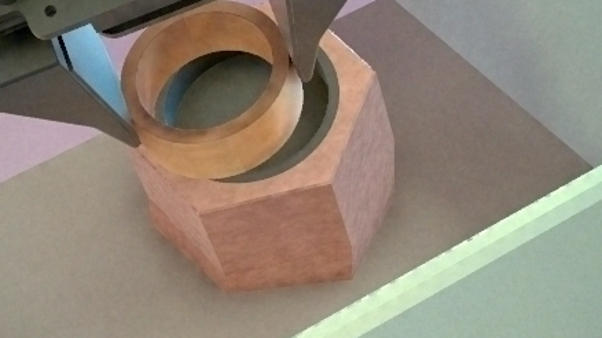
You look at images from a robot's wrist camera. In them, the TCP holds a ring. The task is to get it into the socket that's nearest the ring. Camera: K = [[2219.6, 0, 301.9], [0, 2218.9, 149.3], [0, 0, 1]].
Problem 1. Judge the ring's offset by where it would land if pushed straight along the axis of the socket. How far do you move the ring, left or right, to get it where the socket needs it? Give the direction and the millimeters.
6.5 mm right
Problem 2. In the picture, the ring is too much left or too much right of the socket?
Too much left
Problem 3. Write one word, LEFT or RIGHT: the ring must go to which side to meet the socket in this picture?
RIGHT
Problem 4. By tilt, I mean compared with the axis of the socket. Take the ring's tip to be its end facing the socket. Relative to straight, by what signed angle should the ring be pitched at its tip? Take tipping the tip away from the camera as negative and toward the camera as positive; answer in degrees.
-2°
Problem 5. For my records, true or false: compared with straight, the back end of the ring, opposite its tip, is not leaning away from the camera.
False
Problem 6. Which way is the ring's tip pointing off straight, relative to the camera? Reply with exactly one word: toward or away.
toward
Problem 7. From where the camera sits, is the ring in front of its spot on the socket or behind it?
in front
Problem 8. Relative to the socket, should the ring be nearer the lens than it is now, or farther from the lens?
Farther
